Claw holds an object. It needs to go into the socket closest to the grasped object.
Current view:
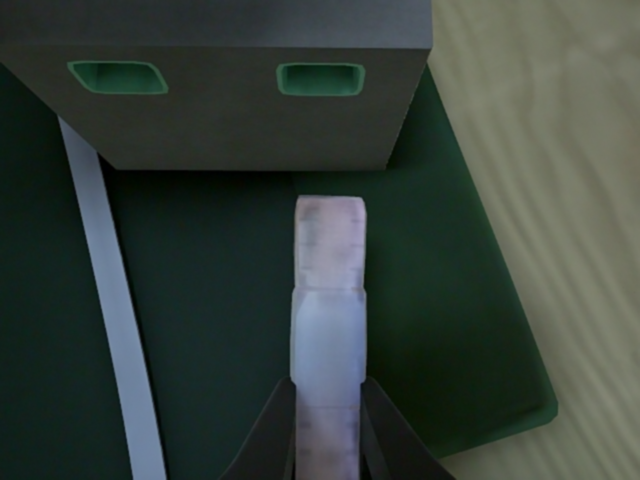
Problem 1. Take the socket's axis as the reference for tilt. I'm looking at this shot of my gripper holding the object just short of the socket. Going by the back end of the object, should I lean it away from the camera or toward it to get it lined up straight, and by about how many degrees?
Toward the camera, 3.7°
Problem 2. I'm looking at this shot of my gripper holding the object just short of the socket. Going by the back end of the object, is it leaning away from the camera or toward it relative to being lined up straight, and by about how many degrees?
Away from the camera, 3.7°
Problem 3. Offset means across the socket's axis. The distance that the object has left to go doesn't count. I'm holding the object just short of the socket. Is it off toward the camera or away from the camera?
It's off away from the camera.
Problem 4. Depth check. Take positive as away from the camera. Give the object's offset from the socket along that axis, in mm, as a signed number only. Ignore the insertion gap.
+10
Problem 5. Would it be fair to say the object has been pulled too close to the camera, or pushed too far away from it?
pushed
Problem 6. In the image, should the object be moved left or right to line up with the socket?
Left
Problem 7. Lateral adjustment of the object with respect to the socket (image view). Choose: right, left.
Left
